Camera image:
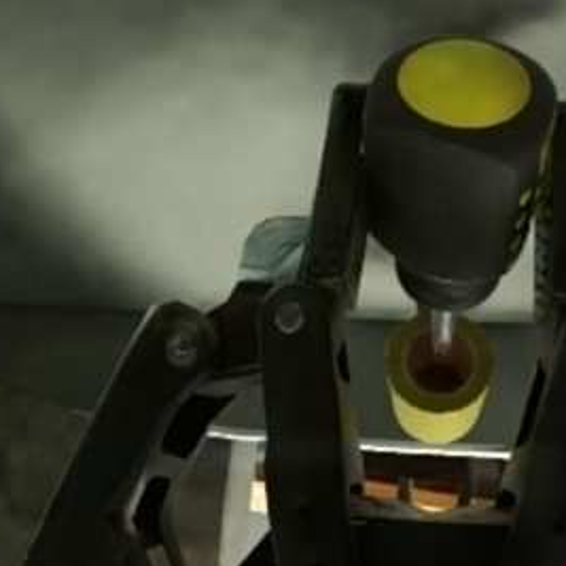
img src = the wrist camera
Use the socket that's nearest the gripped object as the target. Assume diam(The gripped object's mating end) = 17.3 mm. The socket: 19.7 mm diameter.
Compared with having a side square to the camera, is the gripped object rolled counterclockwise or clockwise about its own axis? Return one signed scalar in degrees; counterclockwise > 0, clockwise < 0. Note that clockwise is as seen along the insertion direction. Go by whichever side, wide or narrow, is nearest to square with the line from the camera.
-4
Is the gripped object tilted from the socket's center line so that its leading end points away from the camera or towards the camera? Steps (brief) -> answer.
If it were straight, the gripped object would be seen about 16° from end-on
It's seen about 26° from end-on
Its tail end leans 26 - 16 = 10° away from the camera, so its leading end points towards the camera
Final answer: towards
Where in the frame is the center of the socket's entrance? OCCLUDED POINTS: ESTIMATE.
[439, 360]
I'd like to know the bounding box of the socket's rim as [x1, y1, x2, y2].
[406, 329, 472, 393]
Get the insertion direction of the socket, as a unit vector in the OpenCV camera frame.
[0.01, 0.39, 0.92]
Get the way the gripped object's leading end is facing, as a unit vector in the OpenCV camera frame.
[-0.01, 0.53, 0.85]
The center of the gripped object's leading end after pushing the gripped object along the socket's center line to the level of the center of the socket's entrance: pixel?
[440, 362]
